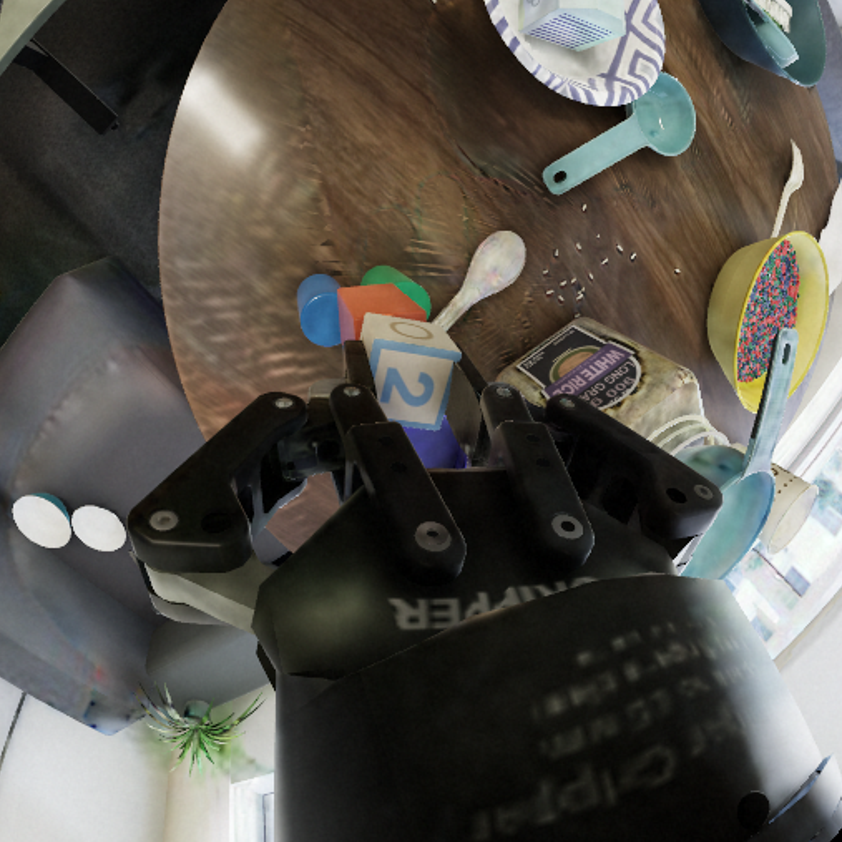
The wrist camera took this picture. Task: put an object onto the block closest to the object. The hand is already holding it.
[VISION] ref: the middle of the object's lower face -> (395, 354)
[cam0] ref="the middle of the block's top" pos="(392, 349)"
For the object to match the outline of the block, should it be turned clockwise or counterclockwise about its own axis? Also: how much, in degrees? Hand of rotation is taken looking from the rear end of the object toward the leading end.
14° counterclockwise
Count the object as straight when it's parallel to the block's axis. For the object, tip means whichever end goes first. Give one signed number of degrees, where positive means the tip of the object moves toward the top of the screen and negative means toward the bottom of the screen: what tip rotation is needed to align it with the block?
-2
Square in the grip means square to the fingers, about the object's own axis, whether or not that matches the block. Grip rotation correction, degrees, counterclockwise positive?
+8°
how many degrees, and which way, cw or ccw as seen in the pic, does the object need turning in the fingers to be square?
8° ccw
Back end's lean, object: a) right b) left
b
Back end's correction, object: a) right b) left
a
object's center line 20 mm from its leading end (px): (404, 375)
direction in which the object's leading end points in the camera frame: [-0.02, -0.43, 0.90]
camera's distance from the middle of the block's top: 18.8 cm
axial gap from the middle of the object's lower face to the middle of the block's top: 5.4 mm
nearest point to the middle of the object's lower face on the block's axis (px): (395, 353)
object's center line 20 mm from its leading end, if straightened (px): (408, 373)
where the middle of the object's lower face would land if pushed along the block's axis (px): (392, 349)
